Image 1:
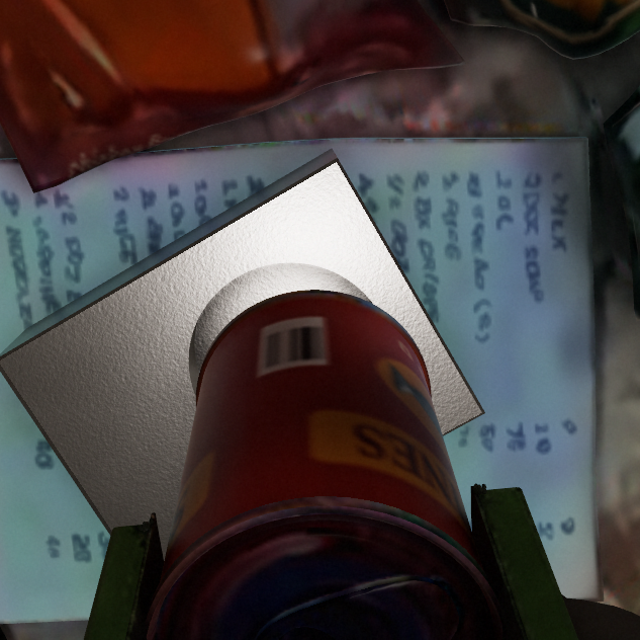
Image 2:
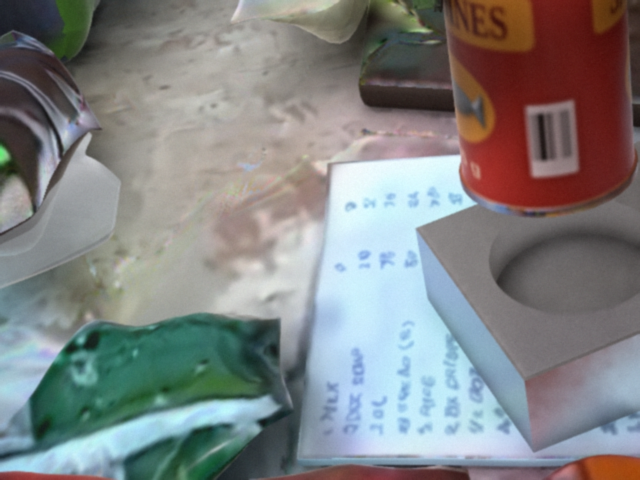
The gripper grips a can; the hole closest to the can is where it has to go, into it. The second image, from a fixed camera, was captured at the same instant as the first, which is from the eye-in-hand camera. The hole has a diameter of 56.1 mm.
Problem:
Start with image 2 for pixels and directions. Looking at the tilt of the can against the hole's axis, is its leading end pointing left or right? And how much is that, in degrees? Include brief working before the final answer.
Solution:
Leading end at (548, 170)
50 mm back along its center line: (536, 24)
If it were straight, that would be at (534, 37)
The difference has a component of 2.8 px right
At about 3.47 px/mm, that's 2.8 / 3.47 = 0.8 mm
Its rear end leans asin(0.8 / 50) = 1° that way, so its leading end points left
Answer: left, 1 degree
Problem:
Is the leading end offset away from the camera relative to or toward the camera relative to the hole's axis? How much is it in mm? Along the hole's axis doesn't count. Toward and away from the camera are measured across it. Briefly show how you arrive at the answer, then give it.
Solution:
Image 2: leading end at (548, 170), hole at (575, 253)
Image 1: leading end at (312, 397), hole at (289, 362)
Let g be the gap along the axis, d the offset away from image 2's camera, and s the offset to the right in image 2
s ≈ -5.8 mm
In image 2 it looks 26.2 mm out along the axis: 0.74 g + 0.67 d = 26.2
In image 1 it looks 8.1 mm out along the axis: 0.3 g + 0.95 d + 0.12 s = 8.1
Solving: g = 37.8 mm, d = -2.7 mm
Answer: toward, 2.7 mm
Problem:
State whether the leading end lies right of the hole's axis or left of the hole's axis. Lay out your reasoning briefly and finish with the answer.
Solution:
Leading end at (548, 170), hole at (575, 253)
Gap along the axis ≈ 37.9 mm
Pushed straight in, it lands at (557, 261)
Its miss has a component of 18.2 px left
Scale that way ≈ 3.13 px/mm
Offset = 18.2 / 3.13 = 5.8 mm
Answer: left
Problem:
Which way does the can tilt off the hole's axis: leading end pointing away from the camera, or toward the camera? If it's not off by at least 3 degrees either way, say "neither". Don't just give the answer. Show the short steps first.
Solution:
If it were straight, the can would be seen about 51° from end-on
It's seen about 59° from end-on
Its rear end leans 59 - 51 = 8° away from the camera, so its leading end points toward the camera
Answer: toward
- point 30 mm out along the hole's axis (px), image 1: (289, 399)
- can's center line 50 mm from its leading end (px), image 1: (319, 524)
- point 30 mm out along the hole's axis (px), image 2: (568, 182)
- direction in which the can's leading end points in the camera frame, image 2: [0.14, 0.83, 0.54]
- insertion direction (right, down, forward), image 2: [0.17, 0.74, 0.65]
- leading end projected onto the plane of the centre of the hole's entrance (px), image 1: (309, 350)
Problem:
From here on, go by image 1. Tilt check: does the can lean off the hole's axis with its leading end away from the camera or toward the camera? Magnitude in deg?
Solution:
toward, 8 degrees
